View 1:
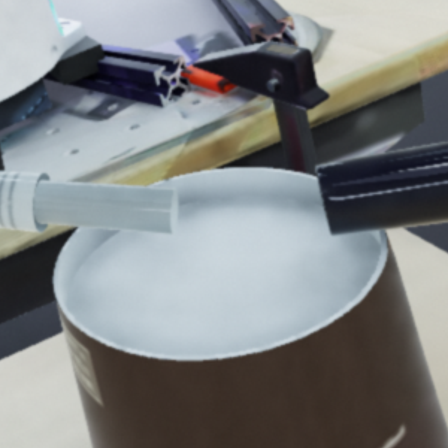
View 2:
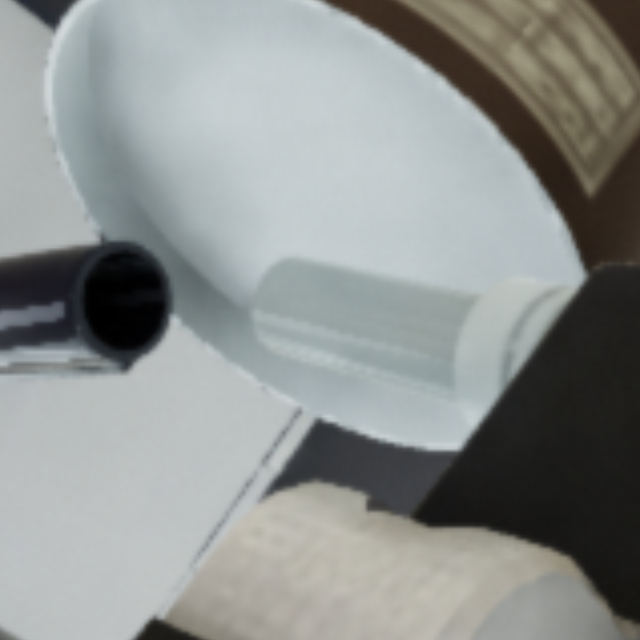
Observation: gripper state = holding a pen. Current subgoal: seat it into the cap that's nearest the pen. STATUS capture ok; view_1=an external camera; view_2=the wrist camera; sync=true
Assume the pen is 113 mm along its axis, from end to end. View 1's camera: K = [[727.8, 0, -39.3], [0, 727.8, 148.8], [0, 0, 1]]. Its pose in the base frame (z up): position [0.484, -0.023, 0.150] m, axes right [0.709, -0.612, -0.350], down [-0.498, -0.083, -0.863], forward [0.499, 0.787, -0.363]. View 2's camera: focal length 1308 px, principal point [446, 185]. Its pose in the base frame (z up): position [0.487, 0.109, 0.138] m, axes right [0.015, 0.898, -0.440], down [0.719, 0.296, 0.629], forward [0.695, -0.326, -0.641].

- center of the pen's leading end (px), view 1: [174, 211]
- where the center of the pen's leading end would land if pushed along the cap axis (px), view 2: [121, 321]
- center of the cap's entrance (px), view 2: [125, 300]
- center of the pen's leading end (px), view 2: [291, 304]
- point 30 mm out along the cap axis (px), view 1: [153, 226]
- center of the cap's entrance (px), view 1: [322, 200]
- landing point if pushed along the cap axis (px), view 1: [319, 188]
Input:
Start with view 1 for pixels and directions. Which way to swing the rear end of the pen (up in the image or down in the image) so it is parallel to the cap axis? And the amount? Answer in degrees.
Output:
down, 13 degrees
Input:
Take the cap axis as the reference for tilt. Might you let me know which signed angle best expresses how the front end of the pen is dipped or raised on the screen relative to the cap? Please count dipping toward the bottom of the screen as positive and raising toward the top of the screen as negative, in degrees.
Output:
+13°
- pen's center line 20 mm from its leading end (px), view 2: [447, 343]
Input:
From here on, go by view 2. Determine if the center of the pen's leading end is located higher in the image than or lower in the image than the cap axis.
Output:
lower
